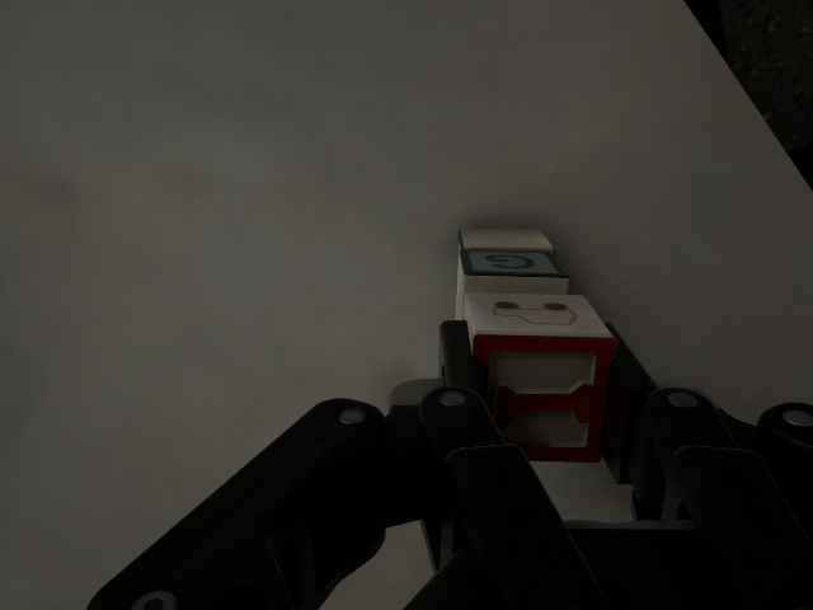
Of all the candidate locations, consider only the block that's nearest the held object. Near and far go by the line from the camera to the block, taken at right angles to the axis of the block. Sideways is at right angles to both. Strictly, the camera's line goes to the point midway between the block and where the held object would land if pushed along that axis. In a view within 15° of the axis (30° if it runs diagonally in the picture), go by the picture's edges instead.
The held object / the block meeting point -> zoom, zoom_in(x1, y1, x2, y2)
zoom_in(370, 170, 600, 400)
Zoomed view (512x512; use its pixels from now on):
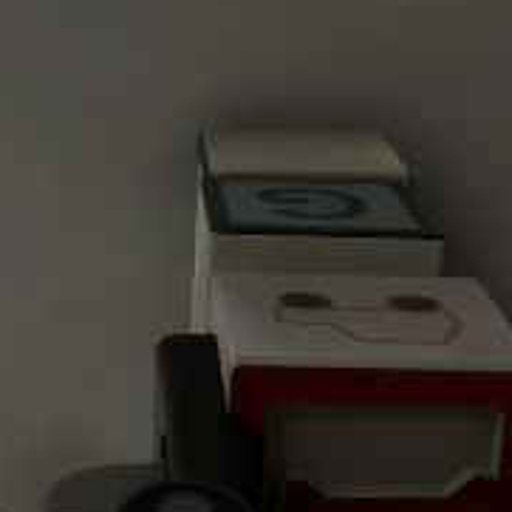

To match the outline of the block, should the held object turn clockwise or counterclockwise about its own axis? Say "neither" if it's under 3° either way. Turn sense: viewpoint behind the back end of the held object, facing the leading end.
neither

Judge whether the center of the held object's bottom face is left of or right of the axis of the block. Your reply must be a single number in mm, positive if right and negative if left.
-0.4

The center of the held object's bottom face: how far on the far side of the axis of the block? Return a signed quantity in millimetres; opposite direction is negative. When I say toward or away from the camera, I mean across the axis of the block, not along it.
-1.7

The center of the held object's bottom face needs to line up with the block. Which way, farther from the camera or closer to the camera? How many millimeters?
farther, 1.7 mm

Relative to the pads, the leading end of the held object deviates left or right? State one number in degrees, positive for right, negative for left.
+2

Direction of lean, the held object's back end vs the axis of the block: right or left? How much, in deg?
0°

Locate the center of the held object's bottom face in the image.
(335, 396)

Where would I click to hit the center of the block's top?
(320, 344)

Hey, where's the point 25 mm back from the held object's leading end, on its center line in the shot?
(369, 490)

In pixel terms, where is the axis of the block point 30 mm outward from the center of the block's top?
(353, 435)

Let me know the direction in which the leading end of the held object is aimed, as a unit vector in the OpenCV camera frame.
[0.02, -0.32, 0.95]

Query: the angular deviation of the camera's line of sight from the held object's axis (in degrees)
23°

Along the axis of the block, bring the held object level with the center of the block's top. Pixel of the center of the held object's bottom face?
(313, 333)

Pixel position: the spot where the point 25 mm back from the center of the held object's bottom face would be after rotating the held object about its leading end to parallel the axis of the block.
(368, 488)

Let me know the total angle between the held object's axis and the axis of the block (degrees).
1°
